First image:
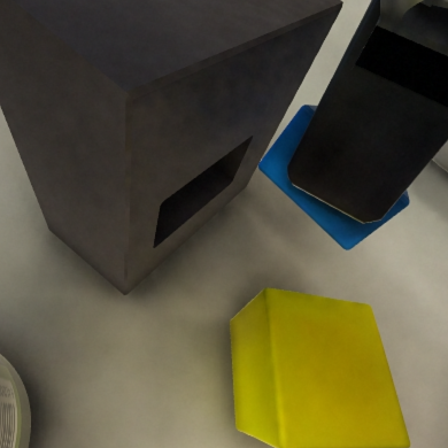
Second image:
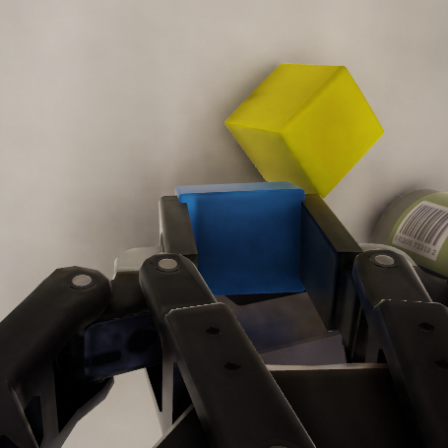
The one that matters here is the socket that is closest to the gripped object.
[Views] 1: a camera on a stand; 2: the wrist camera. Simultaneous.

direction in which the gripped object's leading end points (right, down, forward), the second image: [0.04, 0.99, 0.12]
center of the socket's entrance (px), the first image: (204, 190)
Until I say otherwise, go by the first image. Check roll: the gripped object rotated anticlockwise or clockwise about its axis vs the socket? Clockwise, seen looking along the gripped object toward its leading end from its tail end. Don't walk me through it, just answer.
clockwise
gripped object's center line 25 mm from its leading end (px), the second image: (236, 202)
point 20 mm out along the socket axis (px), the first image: (261, 237)
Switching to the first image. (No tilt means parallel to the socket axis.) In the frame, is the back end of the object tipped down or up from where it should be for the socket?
down
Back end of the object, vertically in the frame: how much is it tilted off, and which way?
4.3°, down
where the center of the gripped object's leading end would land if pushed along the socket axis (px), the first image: (269, 110)
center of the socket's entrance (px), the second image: (274, 284)
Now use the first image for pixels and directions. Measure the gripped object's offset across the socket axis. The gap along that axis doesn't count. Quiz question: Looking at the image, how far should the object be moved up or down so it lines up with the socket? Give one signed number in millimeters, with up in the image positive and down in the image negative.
-26 mm
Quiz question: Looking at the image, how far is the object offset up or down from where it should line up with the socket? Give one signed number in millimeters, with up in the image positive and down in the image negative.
+26 mm
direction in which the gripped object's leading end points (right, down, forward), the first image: [-0.72, -0.69, 0.02]
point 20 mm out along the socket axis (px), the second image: (274, 226)
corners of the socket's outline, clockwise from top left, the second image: (209, 284), (305, 265), (341, 284), (238, 306)
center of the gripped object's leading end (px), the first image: (296, 132)
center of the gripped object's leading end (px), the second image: (238, 286)
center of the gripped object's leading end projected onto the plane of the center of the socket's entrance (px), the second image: (239, 316)
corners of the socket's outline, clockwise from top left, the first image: (160, 203), (254, 133), (231, 182), (152, 250)
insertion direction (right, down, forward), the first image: [-0.76, -0.64, 0.06]
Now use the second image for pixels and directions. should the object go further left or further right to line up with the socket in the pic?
further right
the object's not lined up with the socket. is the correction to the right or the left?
to the right
